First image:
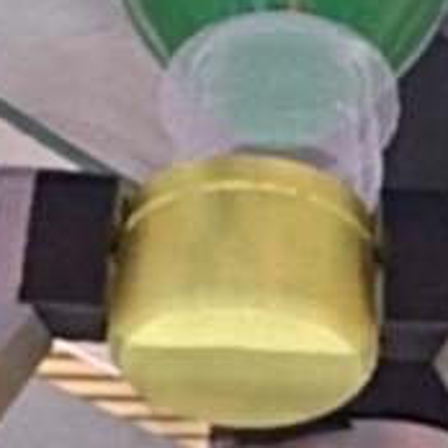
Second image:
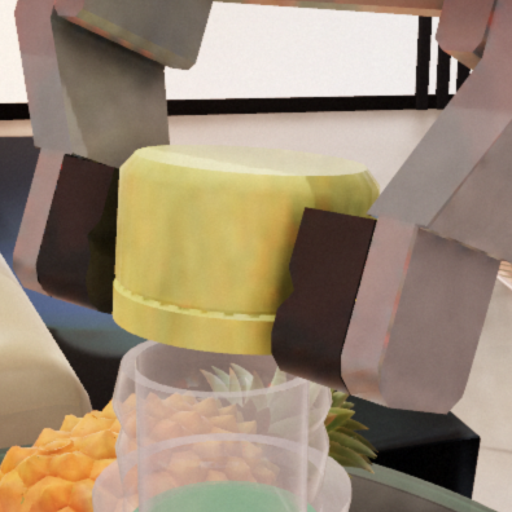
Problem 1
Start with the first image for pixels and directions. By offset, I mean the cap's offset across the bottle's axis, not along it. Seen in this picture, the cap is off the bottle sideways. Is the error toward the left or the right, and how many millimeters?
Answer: Toward the left, 3 mm
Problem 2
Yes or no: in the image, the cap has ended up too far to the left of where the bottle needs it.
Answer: Yes
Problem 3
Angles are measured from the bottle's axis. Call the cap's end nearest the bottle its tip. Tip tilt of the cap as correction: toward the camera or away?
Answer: As correction, the tip should be tilted 4° away from the camera.
